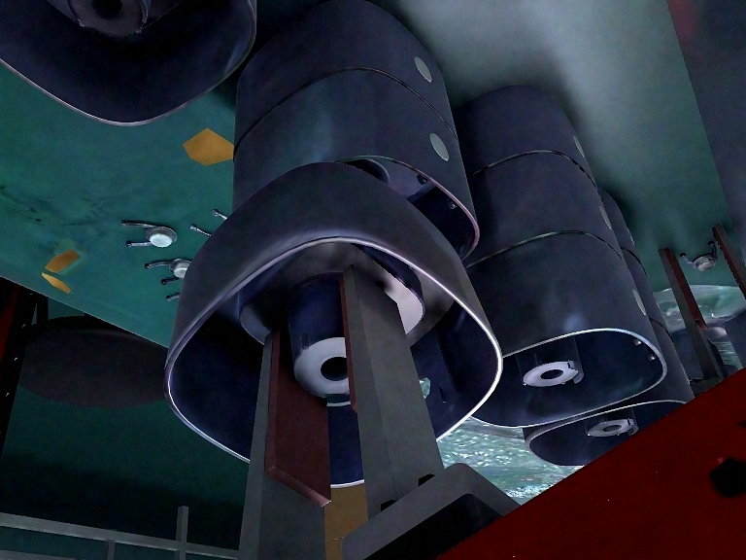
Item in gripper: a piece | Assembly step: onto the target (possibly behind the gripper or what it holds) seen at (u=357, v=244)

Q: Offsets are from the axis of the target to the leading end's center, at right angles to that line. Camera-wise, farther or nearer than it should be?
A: Nearer
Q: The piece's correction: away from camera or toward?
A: Away from the camera.
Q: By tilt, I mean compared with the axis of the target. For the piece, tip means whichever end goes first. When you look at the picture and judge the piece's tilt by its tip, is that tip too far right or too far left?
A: The tip is too far left.
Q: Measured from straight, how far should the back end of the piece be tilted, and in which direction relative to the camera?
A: 21°, away from the camera
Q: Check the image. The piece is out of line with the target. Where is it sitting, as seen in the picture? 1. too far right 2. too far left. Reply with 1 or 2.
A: 2
